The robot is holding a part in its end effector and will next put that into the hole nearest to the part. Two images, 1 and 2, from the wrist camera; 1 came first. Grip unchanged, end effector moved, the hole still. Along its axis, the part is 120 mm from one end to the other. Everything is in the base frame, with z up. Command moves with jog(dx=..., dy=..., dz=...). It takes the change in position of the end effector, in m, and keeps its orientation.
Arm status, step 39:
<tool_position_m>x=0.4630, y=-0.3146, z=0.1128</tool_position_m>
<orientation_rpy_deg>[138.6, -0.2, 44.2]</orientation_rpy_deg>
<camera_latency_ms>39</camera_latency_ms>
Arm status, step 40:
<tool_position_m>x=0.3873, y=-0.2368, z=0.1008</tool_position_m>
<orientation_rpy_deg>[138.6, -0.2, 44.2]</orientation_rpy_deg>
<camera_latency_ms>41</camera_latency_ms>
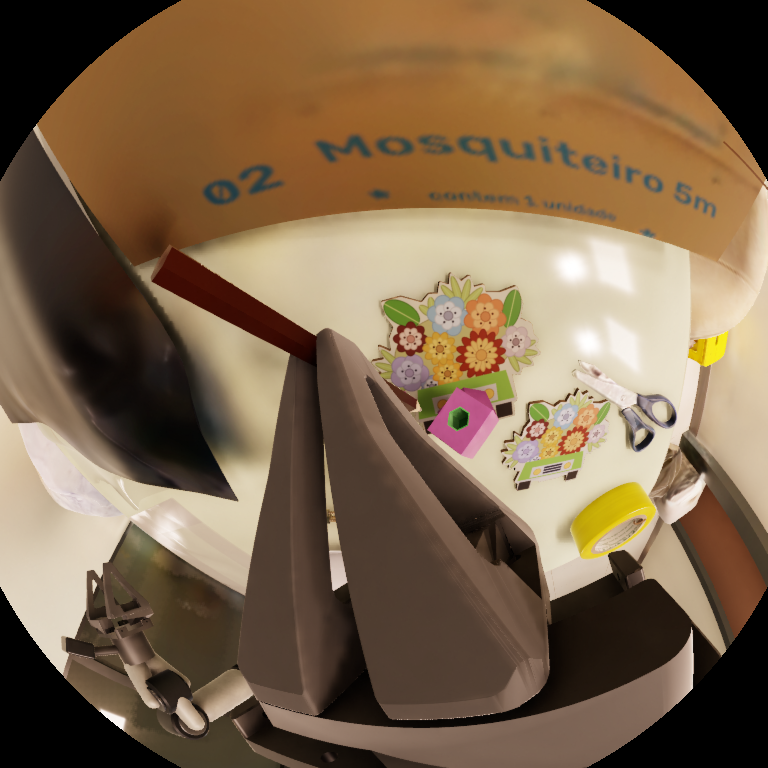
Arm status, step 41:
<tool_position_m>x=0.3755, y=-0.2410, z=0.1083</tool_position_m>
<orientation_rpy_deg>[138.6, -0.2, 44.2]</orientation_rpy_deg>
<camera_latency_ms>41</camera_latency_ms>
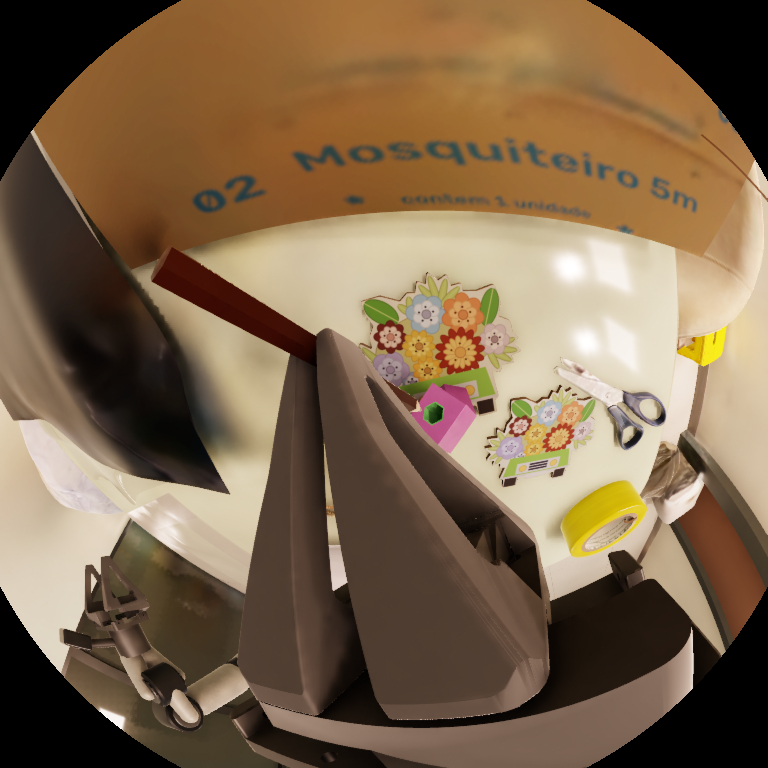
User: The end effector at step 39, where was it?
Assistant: x=0.4630, y=-0.3146, z=0.1128
